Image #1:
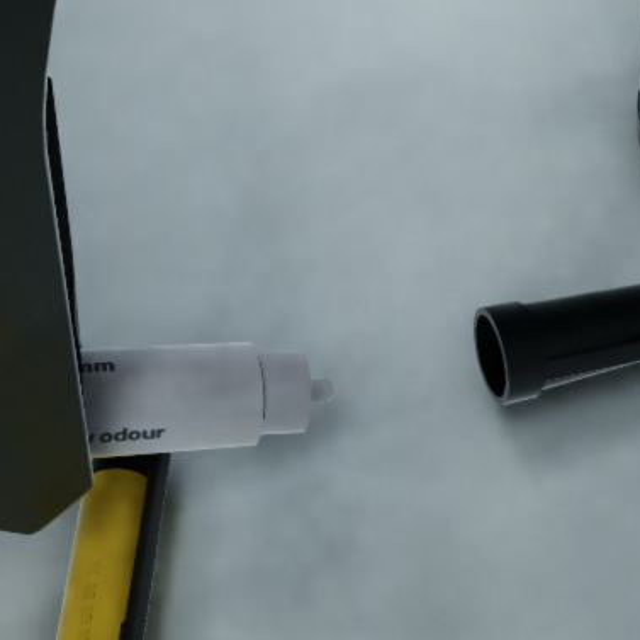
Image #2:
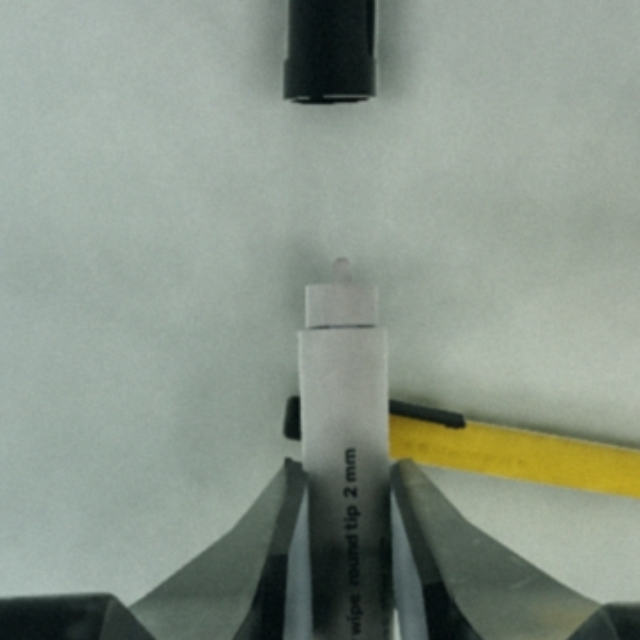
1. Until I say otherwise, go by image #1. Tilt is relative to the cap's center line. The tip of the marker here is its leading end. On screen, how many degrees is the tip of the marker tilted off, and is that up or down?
9°, down
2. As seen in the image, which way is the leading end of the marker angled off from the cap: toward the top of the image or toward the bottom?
bottom
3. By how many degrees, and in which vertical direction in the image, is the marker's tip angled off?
9° down
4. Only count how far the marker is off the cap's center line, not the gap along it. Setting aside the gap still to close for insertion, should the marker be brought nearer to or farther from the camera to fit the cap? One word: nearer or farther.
farther
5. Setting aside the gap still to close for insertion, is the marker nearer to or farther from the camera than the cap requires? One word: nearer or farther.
nearer
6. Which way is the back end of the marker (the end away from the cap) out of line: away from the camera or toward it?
Toward it
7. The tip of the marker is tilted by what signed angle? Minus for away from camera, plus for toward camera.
-11°
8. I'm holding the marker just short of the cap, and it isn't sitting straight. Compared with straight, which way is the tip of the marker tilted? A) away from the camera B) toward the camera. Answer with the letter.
A
